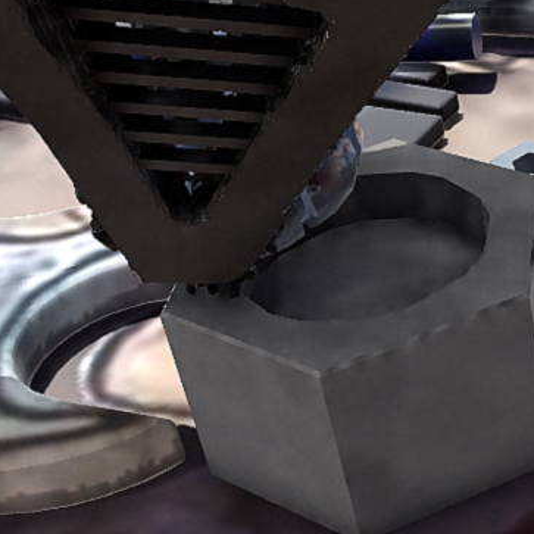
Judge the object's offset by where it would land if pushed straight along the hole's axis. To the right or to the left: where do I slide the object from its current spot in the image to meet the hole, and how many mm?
To the right, 14.5 mm
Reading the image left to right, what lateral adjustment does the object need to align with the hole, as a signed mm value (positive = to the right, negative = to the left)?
+14.5 mm
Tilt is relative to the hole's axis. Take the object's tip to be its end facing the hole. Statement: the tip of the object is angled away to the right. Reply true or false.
true
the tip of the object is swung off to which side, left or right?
right
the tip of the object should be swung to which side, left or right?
left
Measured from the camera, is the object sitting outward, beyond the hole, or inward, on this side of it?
Outward
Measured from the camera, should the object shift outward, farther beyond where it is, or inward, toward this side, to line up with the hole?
Inward
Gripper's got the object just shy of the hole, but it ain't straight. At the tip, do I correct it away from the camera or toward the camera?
Toward
